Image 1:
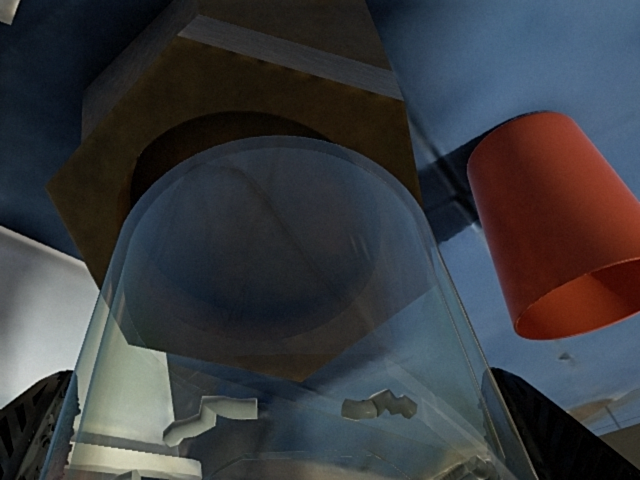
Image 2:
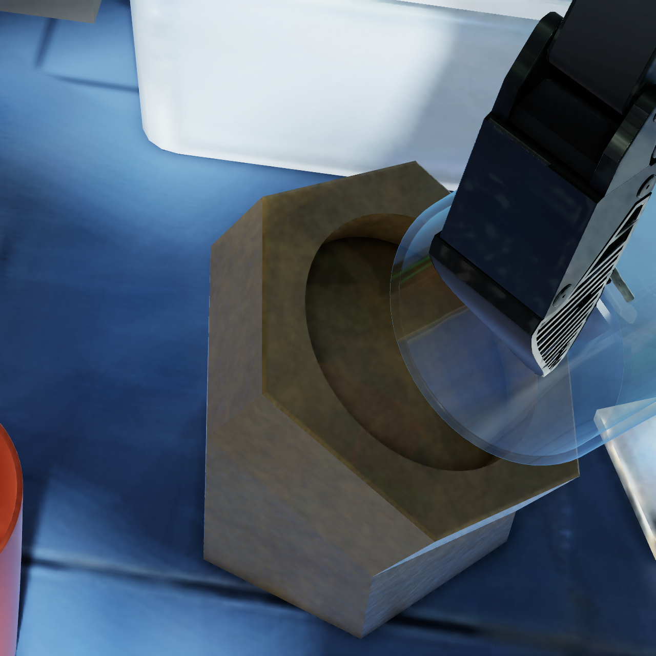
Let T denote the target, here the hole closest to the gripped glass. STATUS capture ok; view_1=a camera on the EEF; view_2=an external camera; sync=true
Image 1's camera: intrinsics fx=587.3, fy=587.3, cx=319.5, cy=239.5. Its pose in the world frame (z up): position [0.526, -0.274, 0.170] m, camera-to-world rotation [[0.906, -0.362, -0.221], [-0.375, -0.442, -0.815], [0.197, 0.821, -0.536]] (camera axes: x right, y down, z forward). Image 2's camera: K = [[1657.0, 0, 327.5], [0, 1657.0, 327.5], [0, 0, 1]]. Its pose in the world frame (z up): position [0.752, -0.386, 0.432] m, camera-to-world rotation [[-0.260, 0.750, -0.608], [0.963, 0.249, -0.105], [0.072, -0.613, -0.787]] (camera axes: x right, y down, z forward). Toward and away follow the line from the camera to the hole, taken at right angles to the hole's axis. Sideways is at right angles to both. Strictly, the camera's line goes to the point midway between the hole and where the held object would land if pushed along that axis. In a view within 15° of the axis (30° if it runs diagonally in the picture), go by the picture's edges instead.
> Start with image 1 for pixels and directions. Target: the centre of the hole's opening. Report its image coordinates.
[249, 238]

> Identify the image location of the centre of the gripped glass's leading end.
[279, 290]

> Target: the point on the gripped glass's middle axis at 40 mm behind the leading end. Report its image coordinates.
[287, 420]

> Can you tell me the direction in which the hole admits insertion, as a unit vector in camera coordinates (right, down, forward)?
[0.01, -0.51, 0.86]

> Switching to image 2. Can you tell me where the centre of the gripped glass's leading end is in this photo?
[514, 325]

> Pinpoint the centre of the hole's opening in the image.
[425, 338]

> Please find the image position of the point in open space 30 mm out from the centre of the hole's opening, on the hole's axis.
[490, 291]

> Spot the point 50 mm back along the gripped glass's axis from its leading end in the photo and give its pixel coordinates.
[639, 250]

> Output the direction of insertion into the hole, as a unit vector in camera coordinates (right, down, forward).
[-0.53, 0.42, 0.74]

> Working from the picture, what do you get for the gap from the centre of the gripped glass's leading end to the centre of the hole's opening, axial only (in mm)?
40 mm

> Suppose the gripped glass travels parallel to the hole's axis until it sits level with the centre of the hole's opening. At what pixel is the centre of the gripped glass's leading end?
[424, 387]

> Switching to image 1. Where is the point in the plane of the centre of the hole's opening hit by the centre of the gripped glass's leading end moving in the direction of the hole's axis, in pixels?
[288, 209]

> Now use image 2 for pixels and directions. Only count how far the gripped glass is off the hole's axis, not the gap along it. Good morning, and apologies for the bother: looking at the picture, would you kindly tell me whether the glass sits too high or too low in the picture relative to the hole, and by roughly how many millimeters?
Too low, by 11 mm

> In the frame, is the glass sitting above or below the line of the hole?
Below

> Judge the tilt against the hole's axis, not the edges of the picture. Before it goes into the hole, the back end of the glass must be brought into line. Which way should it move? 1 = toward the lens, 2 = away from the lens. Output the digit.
2

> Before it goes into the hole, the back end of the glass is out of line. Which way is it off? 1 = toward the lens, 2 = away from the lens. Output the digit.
1

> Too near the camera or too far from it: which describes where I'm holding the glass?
Too near the camera.

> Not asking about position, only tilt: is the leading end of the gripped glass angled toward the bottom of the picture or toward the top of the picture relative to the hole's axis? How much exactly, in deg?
up, 2°

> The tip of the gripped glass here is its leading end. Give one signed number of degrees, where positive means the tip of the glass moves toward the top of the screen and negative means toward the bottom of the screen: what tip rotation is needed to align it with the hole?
-2

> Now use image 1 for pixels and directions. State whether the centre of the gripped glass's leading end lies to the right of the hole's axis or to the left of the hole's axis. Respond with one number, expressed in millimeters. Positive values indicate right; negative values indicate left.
+10

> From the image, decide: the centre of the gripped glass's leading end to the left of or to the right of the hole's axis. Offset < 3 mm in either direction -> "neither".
right

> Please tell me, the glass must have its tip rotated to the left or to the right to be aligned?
To the right.

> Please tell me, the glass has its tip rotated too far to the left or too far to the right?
Too far to the left.
